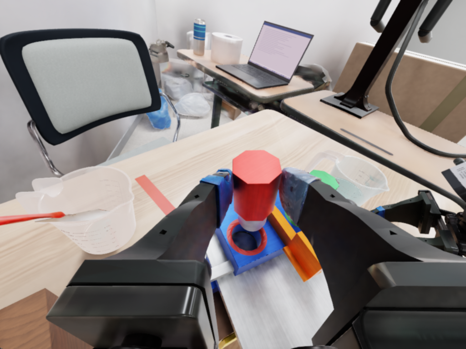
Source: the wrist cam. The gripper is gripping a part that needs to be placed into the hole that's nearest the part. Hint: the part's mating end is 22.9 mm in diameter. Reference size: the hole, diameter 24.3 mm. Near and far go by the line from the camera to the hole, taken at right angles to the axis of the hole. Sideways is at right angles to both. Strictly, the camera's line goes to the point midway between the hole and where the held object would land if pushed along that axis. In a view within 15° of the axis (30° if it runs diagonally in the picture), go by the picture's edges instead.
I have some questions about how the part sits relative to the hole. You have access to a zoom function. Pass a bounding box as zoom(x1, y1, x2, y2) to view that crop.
zoom(220, 130, 350, 260)
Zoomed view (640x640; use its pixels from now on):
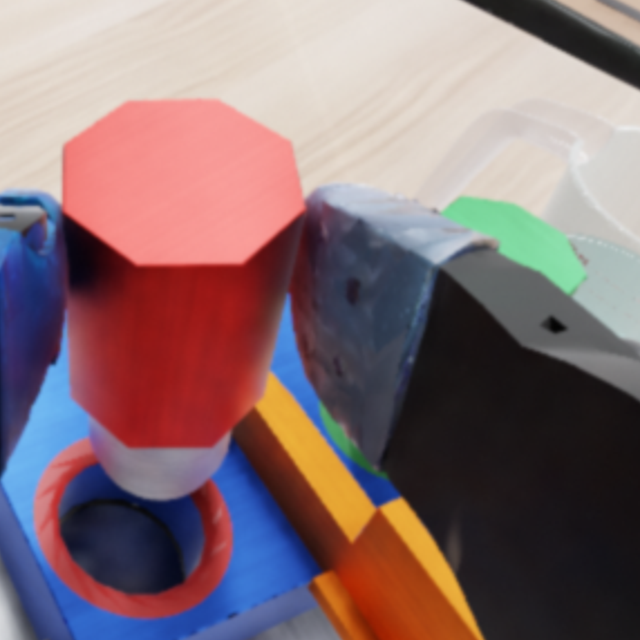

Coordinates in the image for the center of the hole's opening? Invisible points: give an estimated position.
(133, 518)

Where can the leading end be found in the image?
(157, 444)

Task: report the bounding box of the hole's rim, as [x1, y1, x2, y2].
[56, 450, 211, 595]

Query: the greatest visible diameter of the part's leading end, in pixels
126

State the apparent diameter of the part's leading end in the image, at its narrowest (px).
111

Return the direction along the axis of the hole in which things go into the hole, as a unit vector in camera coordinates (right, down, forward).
[-0.16, 0.73, 0.67]

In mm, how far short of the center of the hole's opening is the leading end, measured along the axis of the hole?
5.4 mm

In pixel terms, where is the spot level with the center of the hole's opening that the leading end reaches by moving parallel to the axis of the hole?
(150, 462)

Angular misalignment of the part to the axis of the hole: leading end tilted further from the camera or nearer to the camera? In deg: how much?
8° further

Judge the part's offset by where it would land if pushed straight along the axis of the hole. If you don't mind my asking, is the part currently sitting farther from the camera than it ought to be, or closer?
farther
